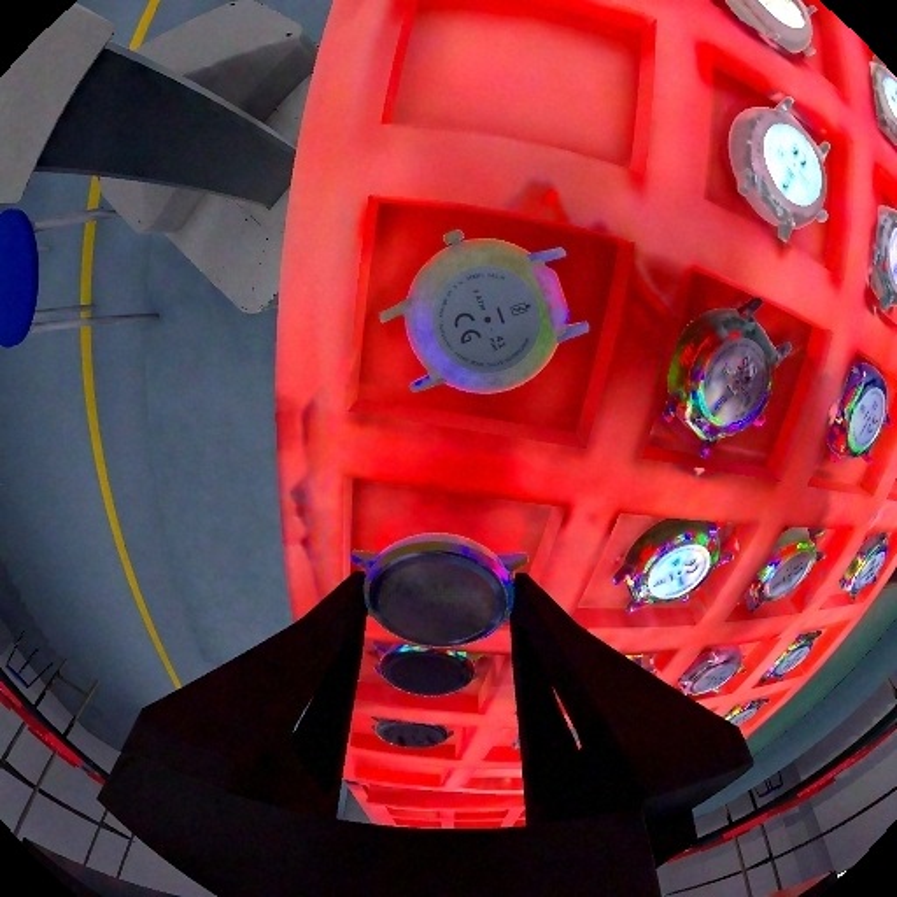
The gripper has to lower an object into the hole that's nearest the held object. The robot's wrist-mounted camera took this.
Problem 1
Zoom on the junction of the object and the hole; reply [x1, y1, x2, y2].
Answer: [240, 370, 620, 750]
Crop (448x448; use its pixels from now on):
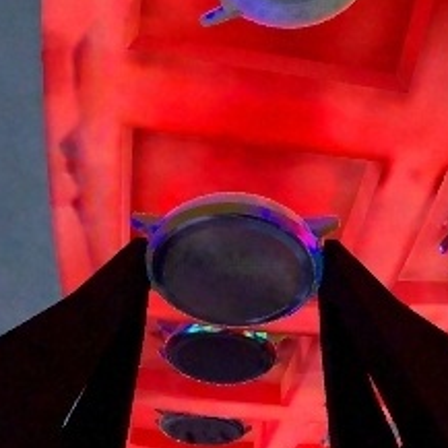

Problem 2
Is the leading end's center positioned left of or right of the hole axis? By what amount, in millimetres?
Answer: 1 mm left

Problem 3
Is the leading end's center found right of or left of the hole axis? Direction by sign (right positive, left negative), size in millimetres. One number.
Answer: -1

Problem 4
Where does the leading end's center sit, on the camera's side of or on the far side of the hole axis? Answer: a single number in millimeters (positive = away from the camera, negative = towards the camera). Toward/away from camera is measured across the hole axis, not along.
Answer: -4

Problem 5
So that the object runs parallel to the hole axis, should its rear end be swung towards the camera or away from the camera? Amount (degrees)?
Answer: 1 deg away
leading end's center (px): [235, 247]
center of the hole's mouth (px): [239, 228]
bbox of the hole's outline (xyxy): [120, 123, 385, 302]
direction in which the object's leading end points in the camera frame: [0.03, -0.40, 0.91]
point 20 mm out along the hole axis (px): [236, 280]

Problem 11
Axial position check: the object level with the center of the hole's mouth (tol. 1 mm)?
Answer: no
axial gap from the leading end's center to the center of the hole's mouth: 12 mm
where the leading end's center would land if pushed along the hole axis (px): [237, 216]
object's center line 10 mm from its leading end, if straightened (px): [233, 275]
